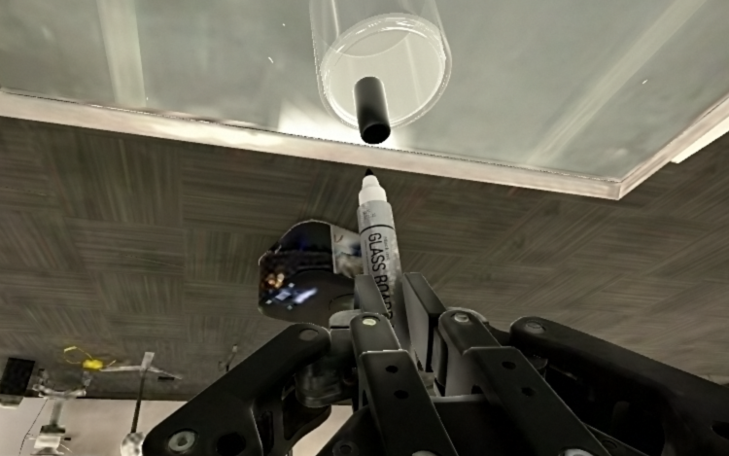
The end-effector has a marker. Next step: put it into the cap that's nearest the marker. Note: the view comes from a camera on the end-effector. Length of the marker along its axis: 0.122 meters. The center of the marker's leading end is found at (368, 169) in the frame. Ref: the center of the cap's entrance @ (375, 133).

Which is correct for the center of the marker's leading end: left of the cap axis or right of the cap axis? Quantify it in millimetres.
6 mm left
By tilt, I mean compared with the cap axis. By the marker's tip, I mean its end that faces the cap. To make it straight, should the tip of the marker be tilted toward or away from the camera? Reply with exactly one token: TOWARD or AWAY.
AWAY
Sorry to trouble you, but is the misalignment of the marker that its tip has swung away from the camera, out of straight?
No
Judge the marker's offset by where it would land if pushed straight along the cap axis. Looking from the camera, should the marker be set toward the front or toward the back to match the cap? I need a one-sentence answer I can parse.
It should be set toward the back.
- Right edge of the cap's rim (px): (388, 131)
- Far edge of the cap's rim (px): (376, 143)
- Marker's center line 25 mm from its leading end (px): (374, 211)
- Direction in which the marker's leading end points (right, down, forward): [-0.03, -0.87, 0.49]
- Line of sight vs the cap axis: 43 degrees
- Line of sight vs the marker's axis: 51 degrees
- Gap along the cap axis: 30 mm
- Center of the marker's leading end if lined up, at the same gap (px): (382, 176)
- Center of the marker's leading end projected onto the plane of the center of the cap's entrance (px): (362, 126)
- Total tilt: 3 degrees
